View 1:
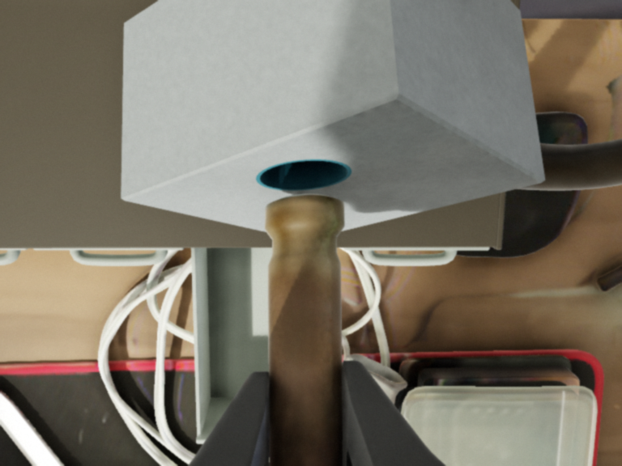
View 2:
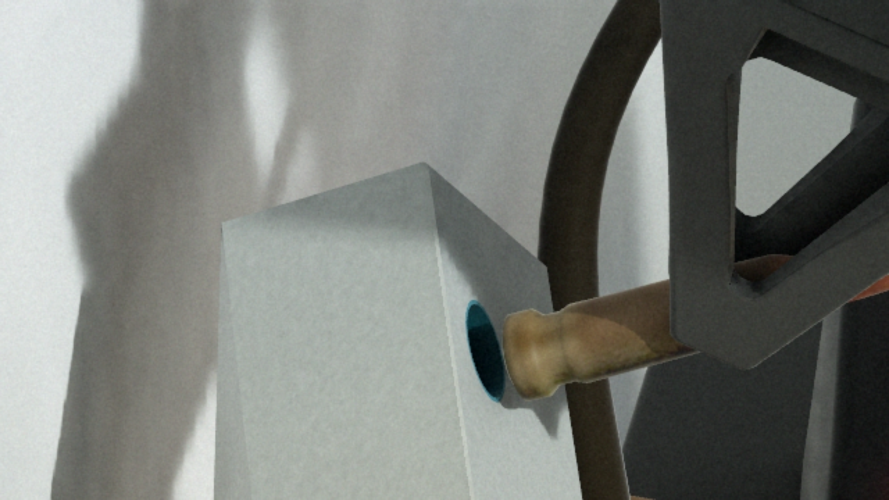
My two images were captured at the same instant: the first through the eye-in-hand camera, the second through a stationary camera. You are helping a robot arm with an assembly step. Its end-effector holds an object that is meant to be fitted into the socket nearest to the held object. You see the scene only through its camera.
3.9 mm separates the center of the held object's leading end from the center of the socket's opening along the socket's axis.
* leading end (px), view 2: [512, 359]
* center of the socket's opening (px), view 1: [303, 176]
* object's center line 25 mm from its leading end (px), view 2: [651, 323]

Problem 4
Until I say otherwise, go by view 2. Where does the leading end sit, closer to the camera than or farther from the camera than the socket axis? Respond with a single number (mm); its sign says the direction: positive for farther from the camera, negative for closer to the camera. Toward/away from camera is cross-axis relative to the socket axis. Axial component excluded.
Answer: +1.3

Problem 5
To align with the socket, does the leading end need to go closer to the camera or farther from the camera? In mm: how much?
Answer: closer, 1.3 mm
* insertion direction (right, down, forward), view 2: [-0.91, 0.27, 0.32]
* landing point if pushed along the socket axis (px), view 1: [303, 181]
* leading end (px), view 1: [304, 200]

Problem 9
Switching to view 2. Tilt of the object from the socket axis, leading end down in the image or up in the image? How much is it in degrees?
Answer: up, 1 deg
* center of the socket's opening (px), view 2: [485, 350]
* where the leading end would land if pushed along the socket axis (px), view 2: [491, 364]

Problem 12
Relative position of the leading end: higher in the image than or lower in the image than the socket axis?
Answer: lower

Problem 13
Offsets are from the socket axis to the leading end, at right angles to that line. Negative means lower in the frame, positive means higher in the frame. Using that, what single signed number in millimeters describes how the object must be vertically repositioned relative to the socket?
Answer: +2.6 mm
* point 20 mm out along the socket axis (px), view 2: [594, 320]
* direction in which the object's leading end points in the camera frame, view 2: [-0.91, 0.25, 0.32]
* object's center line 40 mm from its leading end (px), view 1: [314, 426]
